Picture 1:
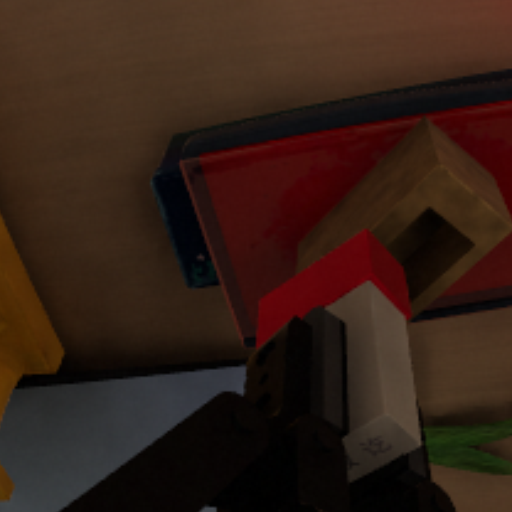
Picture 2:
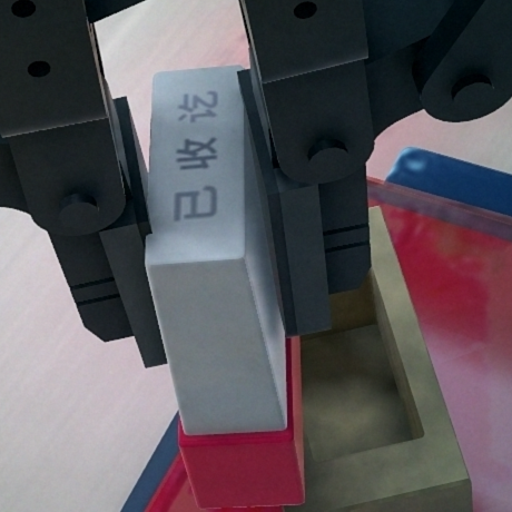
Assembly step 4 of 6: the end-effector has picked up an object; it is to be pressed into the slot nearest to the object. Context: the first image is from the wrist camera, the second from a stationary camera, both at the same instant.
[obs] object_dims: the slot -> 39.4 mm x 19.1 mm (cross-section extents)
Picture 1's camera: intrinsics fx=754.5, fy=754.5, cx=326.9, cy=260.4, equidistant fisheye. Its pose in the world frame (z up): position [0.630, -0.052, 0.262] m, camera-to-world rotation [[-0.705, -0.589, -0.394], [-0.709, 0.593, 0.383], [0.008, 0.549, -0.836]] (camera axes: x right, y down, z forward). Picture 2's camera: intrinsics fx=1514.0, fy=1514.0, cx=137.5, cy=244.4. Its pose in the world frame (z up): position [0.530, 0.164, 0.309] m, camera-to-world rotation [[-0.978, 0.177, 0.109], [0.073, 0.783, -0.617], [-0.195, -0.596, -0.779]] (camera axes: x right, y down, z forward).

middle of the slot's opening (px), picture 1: (404, 270)
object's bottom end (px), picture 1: (330, 284)
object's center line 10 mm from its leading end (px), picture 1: (331, 306)
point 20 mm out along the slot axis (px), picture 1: (411, 312)
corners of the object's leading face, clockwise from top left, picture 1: (258, 299), (366, 226), (404, 268), (298, 335)
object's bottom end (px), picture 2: (250, 406)
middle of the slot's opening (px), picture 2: (342, 354)
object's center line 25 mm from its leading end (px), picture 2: (232, 323)
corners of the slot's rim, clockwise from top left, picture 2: (267, 279), (368, 255), (425, 436), (314, 462)
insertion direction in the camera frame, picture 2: [0.19, 0.60, 0.78]
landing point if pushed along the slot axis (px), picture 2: (258, 436)
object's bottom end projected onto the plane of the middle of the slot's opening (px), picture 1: (330, 263)

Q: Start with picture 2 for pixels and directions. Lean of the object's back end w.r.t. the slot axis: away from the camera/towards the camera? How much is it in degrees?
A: 0°

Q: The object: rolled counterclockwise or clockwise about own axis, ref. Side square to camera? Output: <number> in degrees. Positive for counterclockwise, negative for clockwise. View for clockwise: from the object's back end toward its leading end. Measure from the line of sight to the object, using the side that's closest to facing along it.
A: -10

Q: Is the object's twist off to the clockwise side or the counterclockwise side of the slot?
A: clockwise

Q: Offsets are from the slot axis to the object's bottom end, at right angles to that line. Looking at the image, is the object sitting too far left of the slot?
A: Yes

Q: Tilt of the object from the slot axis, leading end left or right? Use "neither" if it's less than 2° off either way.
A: neither

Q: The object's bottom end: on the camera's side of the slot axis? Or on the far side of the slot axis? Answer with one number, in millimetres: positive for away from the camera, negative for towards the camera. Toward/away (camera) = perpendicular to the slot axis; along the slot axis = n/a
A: -13

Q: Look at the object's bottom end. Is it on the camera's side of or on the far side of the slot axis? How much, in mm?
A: 13 mm to the camera's side

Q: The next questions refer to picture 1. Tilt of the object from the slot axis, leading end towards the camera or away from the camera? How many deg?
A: 1° towards

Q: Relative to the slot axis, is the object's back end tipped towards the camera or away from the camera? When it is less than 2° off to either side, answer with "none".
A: none
